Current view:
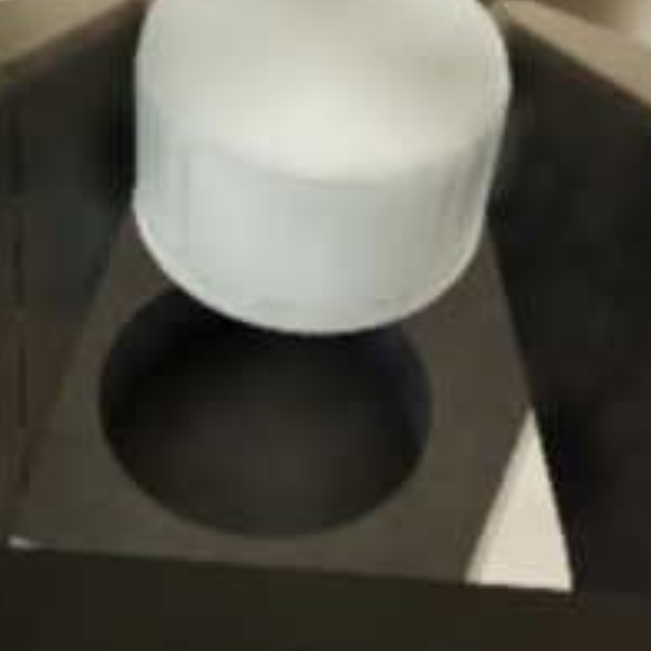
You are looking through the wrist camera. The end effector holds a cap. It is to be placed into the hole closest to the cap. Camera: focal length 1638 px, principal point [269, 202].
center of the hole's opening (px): [265, 393]
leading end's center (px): [308, 199]
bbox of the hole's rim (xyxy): [97, 267, 431, 538]
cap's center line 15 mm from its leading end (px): [320, 82]
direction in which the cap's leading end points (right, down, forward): [-0.06, 0.68, 0.74]
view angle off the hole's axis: 37°
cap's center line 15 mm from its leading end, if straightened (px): [320, 80]
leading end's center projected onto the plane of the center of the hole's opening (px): [286, 410]
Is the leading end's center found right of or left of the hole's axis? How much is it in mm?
right, 2.4 mm
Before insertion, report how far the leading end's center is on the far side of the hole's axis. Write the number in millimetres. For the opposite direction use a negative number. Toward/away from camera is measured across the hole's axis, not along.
-2.0
